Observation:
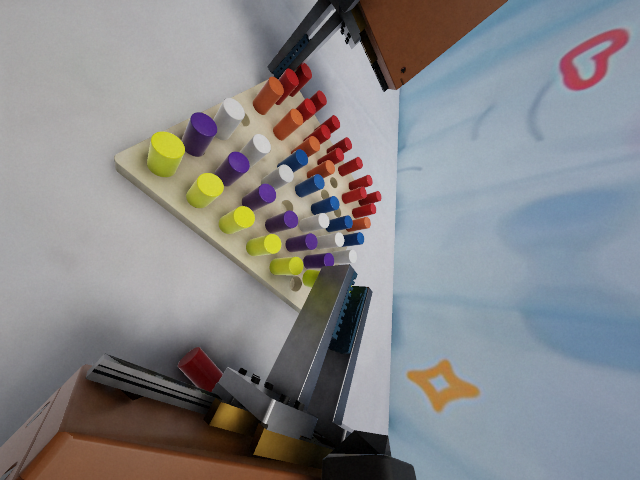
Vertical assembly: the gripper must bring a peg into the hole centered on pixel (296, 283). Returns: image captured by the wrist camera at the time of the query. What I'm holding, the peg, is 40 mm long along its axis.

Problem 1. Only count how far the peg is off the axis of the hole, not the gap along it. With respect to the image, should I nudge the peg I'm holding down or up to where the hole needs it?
down
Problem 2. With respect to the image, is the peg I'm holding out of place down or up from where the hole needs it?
up
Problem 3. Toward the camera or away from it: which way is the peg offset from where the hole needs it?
Toward
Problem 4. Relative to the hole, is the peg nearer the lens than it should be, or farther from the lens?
Nearer
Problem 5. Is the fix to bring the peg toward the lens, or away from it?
Away from the lens, 7.7 mm.
